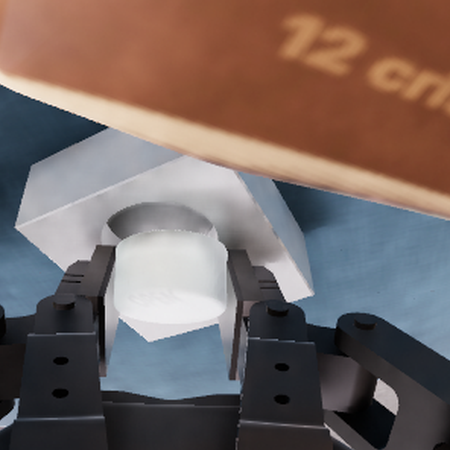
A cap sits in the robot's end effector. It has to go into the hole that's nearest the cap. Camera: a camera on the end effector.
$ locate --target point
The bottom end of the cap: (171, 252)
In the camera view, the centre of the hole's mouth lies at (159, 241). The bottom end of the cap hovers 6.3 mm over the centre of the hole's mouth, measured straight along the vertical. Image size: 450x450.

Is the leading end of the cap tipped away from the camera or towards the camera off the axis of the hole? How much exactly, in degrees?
15.8° towards
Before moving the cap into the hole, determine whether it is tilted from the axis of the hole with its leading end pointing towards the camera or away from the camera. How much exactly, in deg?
15.8° towards
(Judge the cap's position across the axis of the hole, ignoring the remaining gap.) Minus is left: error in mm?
3 mm
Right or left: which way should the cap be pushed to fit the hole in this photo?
It should be pushed to the left.
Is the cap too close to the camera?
Yes.
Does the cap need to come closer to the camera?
No.
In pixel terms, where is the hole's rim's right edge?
(217, 242)
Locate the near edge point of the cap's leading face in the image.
(172, 229)
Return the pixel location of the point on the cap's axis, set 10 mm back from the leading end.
(170, 287)
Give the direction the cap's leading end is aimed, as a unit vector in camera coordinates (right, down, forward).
[0.03, -0.89, 0.45]
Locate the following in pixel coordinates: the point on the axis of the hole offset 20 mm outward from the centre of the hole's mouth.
(157, 300)
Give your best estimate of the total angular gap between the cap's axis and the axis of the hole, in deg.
15.8
